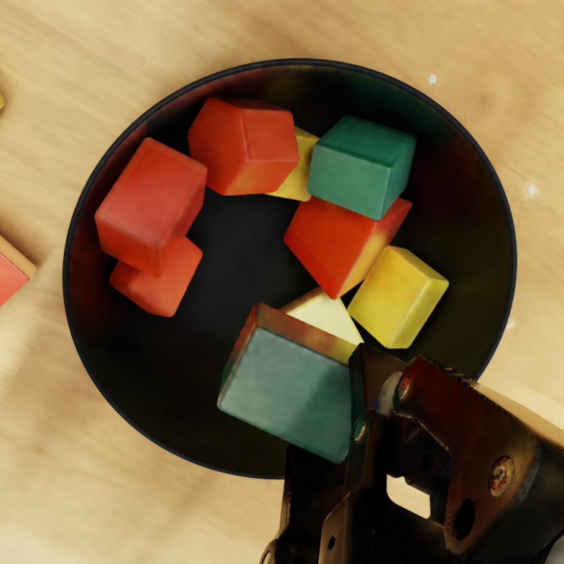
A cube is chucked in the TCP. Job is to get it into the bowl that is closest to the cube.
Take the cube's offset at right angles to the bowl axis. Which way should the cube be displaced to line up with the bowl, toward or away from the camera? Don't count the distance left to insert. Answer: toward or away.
toward

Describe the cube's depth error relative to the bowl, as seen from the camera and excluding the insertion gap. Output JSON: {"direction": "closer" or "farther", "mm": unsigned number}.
{"direction": "farther", "mm": 10.5}

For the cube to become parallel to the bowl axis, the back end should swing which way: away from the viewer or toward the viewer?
Away
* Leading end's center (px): (293, 359)
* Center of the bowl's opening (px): (294, 291)
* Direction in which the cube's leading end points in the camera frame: [0.00, -0.09, 1.00]
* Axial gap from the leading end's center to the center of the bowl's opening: 29.9 mm
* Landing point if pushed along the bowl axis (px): (285, 318)
